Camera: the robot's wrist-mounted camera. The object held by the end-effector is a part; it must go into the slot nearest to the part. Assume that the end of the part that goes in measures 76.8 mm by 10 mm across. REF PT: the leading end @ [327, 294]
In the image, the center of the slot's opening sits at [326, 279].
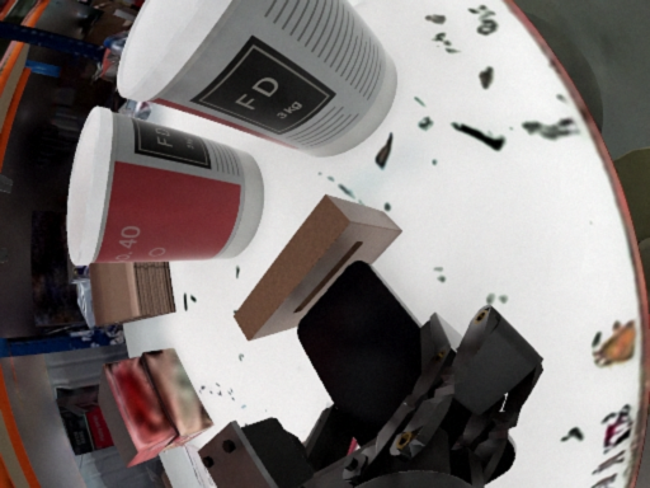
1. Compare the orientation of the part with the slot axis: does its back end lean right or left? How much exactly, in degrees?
4° left
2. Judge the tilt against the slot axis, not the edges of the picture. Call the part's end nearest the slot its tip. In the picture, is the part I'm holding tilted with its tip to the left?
No
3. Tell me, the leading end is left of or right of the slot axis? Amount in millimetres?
5.6 mm left
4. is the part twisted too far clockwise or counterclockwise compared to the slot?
clockwise
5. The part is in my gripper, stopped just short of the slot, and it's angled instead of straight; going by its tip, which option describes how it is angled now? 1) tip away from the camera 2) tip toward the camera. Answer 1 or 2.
1
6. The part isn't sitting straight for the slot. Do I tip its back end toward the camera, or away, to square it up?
Away
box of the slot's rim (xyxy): [292, 241, 364, 313]
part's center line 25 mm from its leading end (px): [344, 320]
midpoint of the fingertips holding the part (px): [389, 369]
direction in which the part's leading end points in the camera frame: [-0.45, -0.61, 0.65]
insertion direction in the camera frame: [-0.58, -0.70, 0.41]
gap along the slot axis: 8.9 mm
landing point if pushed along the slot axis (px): [319, 284]
